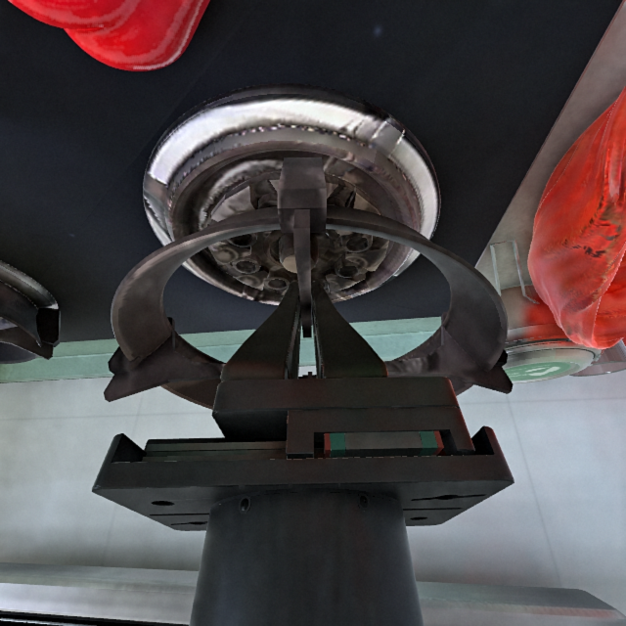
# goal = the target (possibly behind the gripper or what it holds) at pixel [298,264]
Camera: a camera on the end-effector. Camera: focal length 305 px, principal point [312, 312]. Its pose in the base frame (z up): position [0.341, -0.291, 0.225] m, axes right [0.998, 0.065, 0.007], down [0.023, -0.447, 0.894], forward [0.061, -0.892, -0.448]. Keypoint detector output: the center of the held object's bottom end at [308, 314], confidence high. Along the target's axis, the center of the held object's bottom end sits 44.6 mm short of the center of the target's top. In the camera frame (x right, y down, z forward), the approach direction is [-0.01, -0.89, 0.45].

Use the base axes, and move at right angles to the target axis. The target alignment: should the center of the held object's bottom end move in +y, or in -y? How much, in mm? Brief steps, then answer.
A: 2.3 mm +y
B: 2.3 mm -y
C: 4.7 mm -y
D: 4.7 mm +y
Move right ≈ -7.7 mm, along [1.00, 0.03, 0.00]
Move away from the camera ≈ -2.5 mm, along [0.03, -1.00, 0.00]
y: -7.7 × 0.03 + -2.5 × -1.0 = 2.3 mm
Answer: A
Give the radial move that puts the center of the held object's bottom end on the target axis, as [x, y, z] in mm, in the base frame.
[-7.8, 2.2, 0.0]
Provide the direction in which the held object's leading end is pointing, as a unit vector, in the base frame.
[0.00, -0.14, -0.99]
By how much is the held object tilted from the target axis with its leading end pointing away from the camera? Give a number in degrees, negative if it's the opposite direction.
8
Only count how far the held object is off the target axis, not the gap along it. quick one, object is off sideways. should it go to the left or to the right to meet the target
to the left
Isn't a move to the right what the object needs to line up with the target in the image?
No
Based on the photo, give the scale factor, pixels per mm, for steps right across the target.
1.2
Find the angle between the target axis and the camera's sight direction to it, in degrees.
54
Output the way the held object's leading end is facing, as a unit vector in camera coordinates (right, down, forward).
[-0.02, -0.82, 0.57]
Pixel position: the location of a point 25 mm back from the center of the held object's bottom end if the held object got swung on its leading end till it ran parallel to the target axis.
[308, 345]
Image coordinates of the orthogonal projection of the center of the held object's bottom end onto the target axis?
[298, 313]
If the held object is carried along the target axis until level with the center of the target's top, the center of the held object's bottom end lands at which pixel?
[308, 266]
